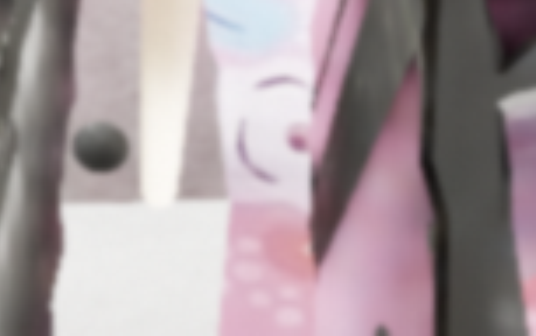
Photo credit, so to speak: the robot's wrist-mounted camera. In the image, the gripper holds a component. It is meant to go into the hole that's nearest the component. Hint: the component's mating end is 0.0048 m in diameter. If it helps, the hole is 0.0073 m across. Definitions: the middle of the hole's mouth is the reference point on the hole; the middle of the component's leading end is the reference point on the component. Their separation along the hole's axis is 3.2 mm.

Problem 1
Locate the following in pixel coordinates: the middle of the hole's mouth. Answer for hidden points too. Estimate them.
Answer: (100, 147)

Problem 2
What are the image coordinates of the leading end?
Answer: (158, 192)

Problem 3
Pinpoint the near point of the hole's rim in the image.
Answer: (99, 173)

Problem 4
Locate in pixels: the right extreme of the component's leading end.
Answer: (176, 192)

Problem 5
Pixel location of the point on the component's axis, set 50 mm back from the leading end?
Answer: (166, 61)

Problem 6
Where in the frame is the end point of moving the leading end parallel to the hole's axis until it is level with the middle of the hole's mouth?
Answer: (157, 204)

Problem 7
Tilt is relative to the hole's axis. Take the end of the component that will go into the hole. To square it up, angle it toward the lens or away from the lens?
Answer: Toward the lens

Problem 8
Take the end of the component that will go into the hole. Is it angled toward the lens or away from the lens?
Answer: Away from the lens

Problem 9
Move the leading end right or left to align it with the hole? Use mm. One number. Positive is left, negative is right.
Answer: 7.4

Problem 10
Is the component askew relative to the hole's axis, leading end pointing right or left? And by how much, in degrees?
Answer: 0°

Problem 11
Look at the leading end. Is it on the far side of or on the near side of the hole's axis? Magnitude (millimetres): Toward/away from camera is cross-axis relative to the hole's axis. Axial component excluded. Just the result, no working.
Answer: near side, 7.6 mm

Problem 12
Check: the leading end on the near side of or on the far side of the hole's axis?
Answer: near side

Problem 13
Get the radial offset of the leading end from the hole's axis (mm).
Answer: 10.6 mm
